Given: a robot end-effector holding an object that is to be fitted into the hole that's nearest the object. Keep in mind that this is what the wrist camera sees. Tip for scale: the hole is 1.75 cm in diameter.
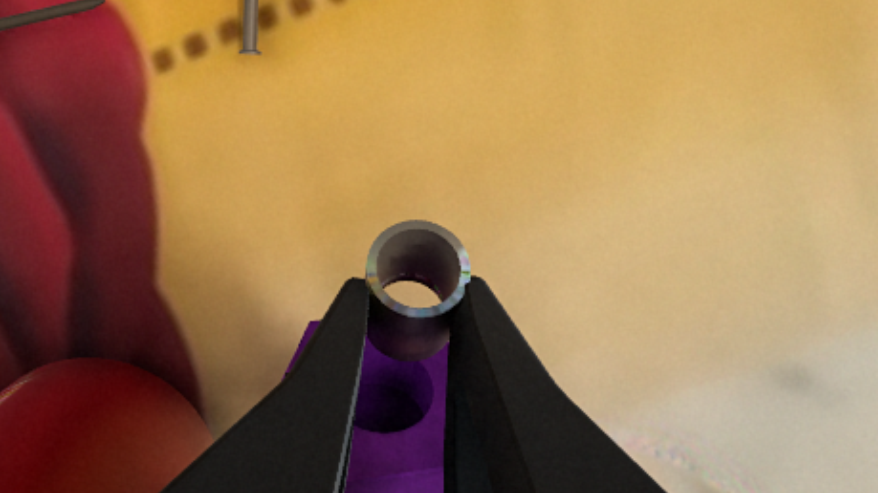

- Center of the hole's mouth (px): [381, 387]
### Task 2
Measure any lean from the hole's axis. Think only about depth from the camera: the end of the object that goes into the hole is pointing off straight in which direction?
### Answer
Away from the camera
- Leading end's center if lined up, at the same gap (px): [389, 325]
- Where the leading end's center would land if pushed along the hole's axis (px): [398, 378]
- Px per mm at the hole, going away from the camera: 4.9
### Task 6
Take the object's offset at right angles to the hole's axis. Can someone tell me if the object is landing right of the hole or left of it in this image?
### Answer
It's landing right of it.
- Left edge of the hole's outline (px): [329, 379]
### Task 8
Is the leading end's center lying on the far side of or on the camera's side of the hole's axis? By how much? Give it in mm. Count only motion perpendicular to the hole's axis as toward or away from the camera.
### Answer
Far side, 2.4 mm
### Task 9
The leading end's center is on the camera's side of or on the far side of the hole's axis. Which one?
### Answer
Far side
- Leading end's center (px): [407, 316]
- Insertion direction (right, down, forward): [-0.06, 0.77, 0.63]
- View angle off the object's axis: 20.3°
